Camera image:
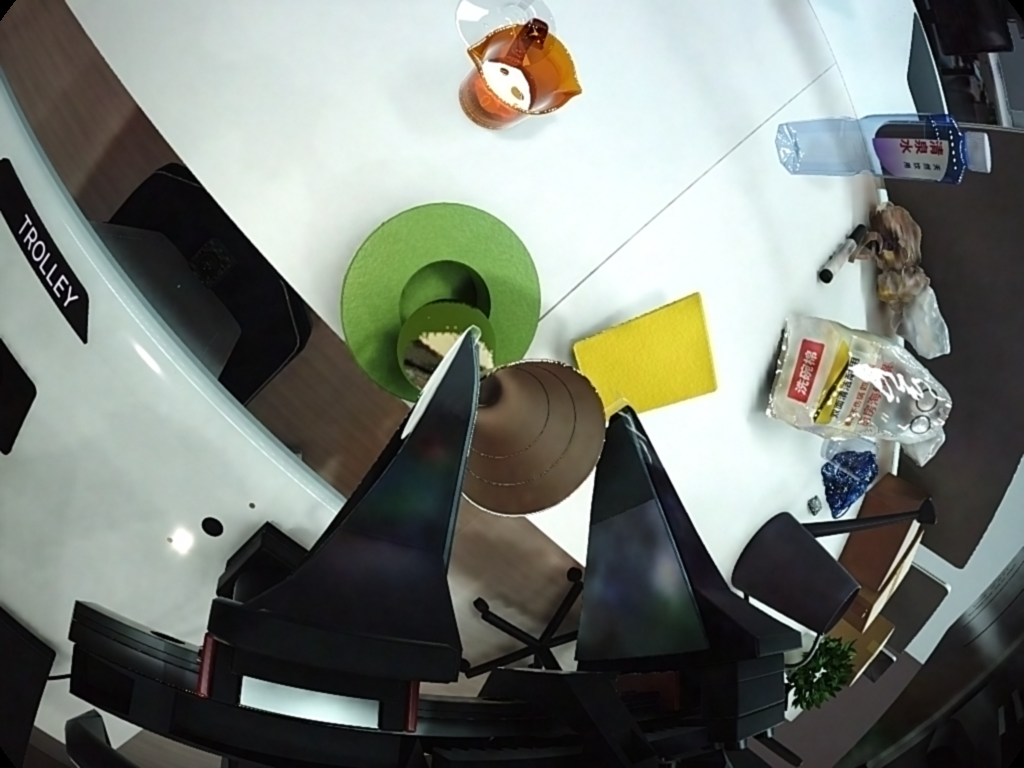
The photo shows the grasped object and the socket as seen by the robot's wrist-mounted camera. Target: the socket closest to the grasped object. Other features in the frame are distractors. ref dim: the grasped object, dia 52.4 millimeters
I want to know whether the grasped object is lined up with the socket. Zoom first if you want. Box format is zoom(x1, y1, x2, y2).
zoom(300, 120, 640, 460)
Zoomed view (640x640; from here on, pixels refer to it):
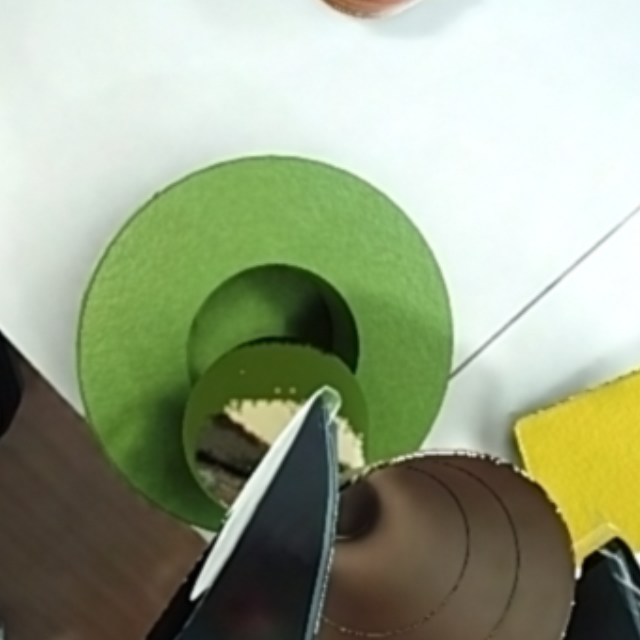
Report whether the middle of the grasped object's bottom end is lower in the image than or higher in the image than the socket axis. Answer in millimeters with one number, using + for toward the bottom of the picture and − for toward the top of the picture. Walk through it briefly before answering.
Leading end at (277, 430), socket at (274, 352)
Gap along the axis ≈ 25.2 mm
Pushed straight in, it lands at (258, 411)
Its miss has a component of 57.0 px toward the bottom of the picture
Scale that way ≈ 3.23 px/mm
Offset = 57.0 / 3.23 = 17.6 mm
=> 17.6
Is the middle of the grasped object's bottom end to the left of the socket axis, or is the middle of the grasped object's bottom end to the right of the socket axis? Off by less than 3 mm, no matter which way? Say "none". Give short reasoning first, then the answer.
Leading end at (277, 430), socket at (274, 352)
Gap along the axis ≈ 25.2 mm
Pushed straight in, it lands at (258, 411)
Its miss has a component of 18.3 px to the left
Scale that way ≈ 3.23 px/mm
Offset = 18.3 / 3.23 = 5.7 mm
=> Left
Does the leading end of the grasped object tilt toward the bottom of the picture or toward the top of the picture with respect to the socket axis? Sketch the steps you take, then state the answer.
Leading end at (277, 430)
50 mm back along its center line: (315, 474)
If it were straight, that would be at (329, 484)
The difference has a component of 11.2 px toward the top of the picture
At about 4.35 px/mm, that's 11.2 / 4.35 = 2.6 mm
Its tail end leans asin(2.6 / 50) = 3° that way, so its leading end points toward the bottom of the picture
=> Down
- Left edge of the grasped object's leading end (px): (182, 439)
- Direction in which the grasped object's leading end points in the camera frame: [-0.31, -0.27, 0.91]
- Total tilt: 4°
